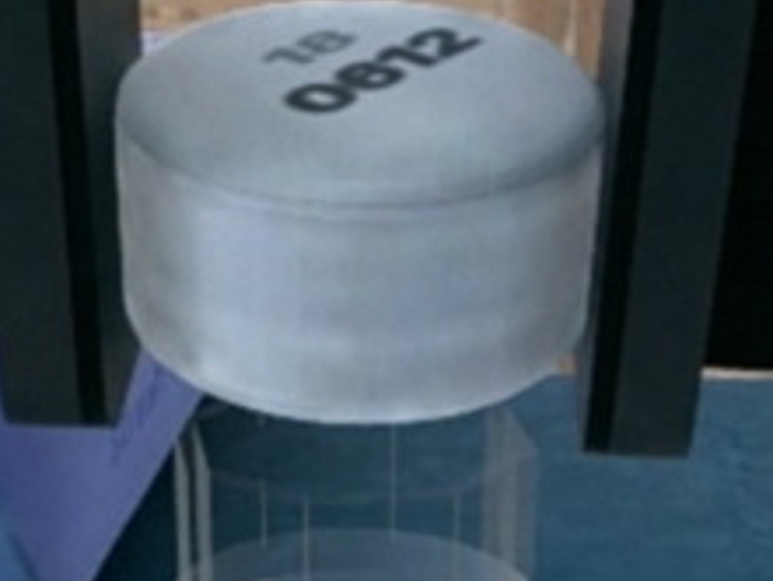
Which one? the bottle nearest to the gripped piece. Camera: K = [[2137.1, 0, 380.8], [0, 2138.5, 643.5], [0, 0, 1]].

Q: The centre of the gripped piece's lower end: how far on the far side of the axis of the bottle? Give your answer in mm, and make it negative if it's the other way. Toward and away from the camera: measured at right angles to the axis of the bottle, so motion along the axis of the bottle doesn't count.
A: 0.3
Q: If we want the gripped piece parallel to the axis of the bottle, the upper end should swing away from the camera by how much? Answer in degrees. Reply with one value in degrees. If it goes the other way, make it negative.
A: 11
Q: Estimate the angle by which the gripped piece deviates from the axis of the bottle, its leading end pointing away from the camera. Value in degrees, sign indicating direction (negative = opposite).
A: 11
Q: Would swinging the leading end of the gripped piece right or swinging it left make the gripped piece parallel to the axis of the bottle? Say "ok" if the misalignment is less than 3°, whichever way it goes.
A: ok
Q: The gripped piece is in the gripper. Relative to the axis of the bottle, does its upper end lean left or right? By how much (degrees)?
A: 1° right
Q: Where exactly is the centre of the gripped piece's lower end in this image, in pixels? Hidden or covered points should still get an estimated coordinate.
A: (357, 312)
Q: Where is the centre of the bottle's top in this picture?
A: (352, 436)
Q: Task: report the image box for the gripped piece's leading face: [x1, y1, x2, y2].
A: [126, 210, 588, 433]
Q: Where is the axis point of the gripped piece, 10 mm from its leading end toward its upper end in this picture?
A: (360, 172)
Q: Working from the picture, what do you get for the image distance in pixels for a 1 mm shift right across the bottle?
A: 14.7
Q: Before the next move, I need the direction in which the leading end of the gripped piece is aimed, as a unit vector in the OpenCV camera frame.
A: [-0.03, 0.79, 0.61]
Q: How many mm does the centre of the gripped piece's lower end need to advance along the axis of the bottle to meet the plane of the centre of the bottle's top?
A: 8.6 mm
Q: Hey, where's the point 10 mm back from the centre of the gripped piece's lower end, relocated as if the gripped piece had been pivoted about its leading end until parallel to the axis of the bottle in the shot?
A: (358, 161)
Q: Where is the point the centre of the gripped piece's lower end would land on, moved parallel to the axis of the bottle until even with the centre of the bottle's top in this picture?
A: (357, 435)
